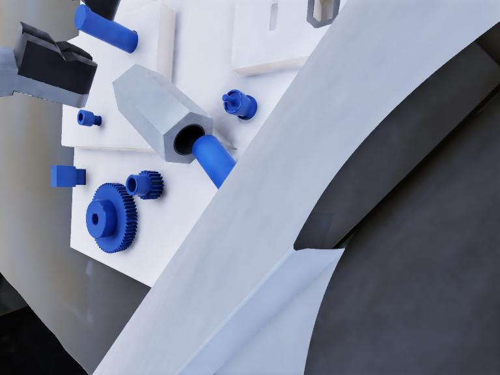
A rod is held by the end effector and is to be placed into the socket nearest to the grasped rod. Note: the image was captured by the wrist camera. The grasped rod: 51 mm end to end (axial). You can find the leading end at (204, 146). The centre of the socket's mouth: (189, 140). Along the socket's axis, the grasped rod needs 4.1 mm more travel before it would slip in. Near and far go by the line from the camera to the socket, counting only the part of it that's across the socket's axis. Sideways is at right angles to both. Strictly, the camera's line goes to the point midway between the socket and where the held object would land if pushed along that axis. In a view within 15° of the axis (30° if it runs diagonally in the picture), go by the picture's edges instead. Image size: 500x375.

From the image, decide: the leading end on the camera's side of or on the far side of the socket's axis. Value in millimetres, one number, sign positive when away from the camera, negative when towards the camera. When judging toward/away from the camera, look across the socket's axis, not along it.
+6.4
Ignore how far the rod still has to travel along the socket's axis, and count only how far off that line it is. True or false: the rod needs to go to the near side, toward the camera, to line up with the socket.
True
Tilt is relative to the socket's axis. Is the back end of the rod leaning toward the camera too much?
Yes
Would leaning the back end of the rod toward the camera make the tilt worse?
Yes
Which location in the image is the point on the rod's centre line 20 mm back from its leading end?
(223, 170)
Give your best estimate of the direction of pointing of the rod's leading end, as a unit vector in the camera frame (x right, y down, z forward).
[-0.54, -0.66, 0.53]
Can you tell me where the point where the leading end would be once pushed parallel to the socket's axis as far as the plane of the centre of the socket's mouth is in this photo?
(200, 141)
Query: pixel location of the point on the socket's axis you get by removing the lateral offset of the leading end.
(194, 144)
